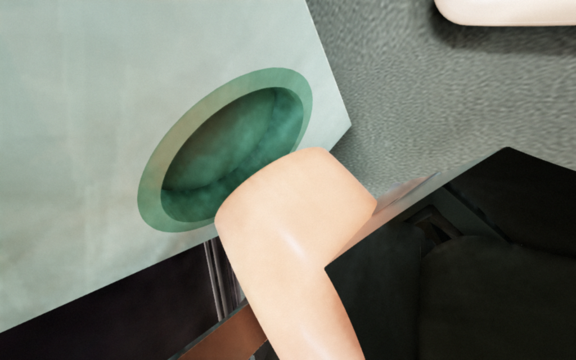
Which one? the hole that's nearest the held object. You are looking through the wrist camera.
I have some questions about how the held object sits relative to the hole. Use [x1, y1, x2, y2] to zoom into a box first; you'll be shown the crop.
[120, 20, 460, 360]
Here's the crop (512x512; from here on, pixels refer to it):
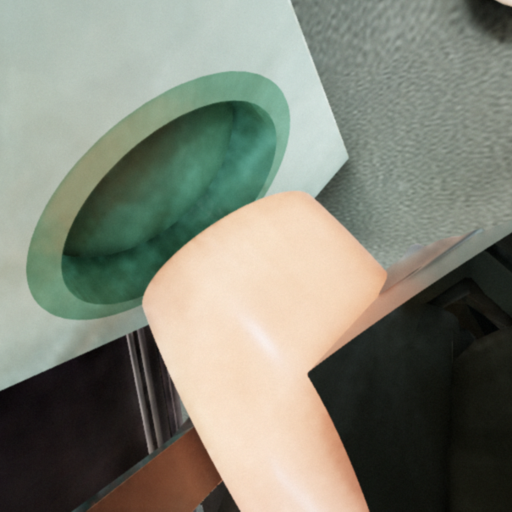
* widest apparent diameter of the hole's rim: 266 px
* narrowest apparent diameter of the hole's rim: 129 px
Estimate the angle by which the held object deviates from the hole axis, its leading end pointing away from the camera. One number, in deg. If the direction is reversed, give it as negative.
3
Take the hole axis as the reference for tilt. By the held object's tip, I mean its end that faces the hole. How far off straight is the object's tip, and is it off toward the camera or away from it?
3°, away from the camera
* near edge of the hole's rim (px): [126, 153]
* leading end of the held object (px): [234, 257]
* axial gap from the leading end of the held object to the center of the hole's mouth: 8.2 mm
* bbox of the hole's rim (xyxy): [62, 101, 276, 303]
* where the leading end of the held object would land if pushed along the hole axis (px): [205, 228]
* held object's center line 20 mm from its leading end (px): [297, 351]
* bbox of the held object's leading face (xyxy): [140, 187, 311, 313]
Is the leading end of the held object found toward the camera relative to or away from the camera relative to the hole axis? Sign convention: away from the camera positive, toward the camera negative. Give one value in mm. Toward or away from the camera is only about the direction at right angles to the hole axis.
7.7
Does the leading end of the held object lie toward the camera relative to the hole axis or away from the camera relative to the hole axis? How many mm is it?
away, 7.7 mm
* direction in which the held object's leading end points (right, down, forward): [-0.56, -0.77, 0.31]
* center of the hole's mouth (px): [191, 217]
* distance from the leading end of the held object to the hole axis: 7.7 mm
